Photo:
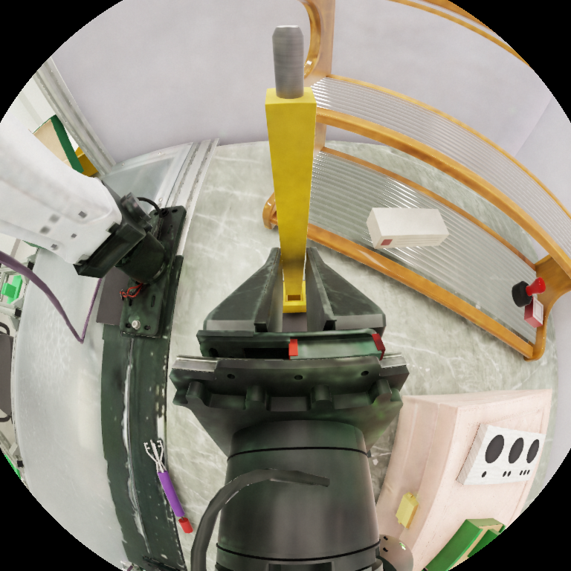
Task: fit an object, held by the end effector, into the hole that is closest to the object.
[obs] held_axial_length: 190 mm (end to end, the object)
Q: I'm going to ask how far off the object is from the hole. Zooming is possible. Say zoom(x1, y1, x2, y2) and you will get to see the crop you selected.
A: zoom(240, 250, 340, 350)
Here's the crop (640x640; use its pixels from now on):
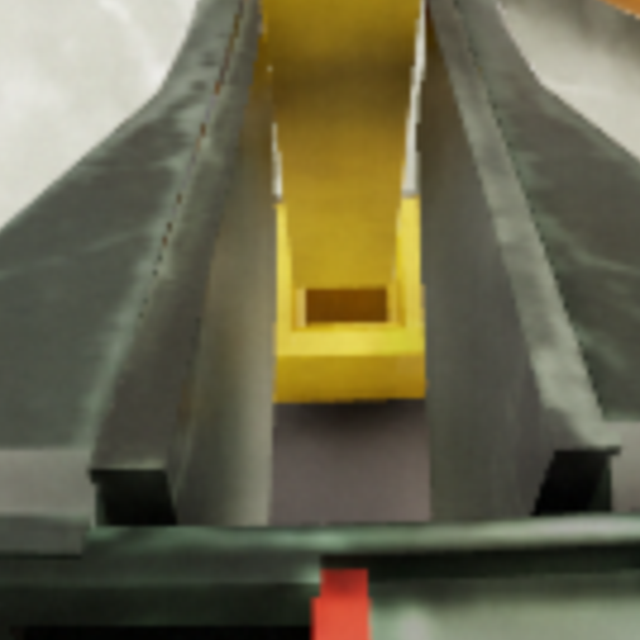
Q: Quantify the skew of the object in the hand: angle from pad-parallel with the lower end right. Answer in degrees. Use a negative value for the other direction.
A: 0
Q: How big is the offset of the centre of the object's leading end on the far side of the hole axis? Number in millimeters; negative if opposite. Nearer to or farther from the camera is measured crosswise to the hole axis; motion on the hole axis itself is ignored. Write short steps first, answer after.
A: Lower end at (341, 247), hole at (346, 276)
Gap along the axis ≈ 22.1 mm
Pushed straight in, it lands at (343, 293)
Its miss has a component of 17.7 px towards the camera
Scale that way ≈ 6.02 px/mm
Offset = 17.7 / 6.02 = 2.9 mm
Answer: -2.9
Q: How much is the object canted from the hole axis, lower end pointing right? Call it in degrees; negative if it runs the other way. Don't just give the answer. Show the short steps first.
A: Lower end at (341, 247)
50 mm back along its center line: (340, 97)
If it were straight, that would be at (337, 96)
The difference has a component of 3.3 px right
At about 9.08 px/mm, that's 3.3 / 9.08 = 0.4 mm
Its back end leans asin(0.4 / 50) = 0° that way
Answer: 0
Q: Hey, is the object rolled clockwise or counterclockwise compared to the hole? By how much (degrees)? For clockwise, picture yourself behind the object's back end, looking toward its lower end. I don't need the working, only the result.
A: 0°
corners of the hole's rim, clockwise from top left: (291, 227), (398, 224), (402, 325), (293, 329)
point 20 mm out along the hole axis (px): (345, 232)
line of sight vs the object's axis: 19°
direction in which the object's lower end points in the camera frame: [0.03, 0.35, 0.94]
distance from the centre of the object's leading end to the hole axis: 3.0 mm
